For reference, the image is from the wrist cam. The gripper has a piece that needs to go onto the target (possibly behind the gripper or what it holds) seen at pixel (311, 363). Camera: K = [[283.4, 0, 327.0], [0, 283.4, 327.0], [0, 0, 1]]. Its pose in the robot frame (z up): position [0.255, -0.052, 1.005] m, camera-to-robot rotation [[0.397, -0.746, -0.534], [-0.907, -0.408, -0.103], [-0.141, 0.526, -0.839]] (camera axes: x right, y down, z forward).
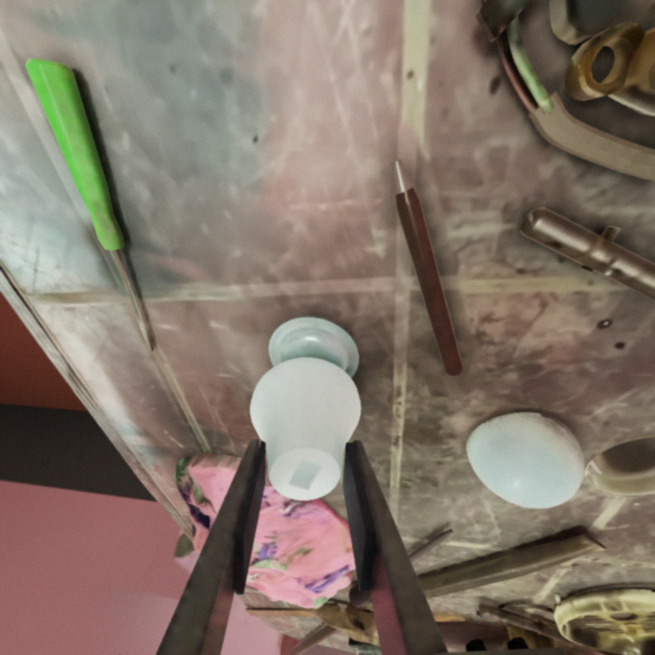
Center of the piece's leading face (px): (306, 403)
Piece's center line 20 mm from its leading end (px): (305, 428)
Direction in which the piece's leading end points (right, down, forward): [-0.06, -0.36, 0.93]
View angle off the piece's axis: 36 degrees
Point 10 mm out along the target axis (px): (307, 375)
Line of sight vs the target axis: 41 degrees
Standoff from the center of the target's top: 8.8 mm
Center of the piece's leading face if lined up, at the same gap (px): (307, 374)
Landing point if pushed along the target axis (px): (309, 391)

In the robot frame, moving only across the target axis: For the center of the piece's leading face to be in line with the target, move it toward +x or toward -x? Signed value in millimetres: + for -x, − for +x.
-20.2

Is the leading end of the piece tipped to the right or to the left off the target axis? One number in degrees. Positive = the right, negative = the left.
-8

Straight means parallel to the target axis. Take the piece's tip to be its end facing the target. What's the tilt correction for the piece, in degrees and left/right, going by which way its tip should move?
8° right

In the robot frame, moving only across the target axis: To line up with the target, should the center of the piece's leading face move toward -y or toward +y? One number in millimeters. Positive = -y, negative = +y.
-7.0

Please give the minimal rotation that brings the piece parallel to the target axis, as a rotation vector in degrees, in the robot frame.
[-6, -14, 0]

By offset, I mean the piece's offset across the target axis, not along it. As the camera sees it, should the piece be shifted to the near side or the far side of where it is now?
the near side

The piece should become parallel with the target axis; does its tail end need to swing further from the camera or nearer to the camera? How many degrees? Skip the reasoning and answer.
13 degrees further

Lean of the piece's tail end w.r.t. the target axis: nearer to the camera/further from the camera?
Nearer

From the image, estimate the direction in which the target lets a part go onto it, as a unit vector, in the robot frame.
[0.00, 0.00, -1.00]
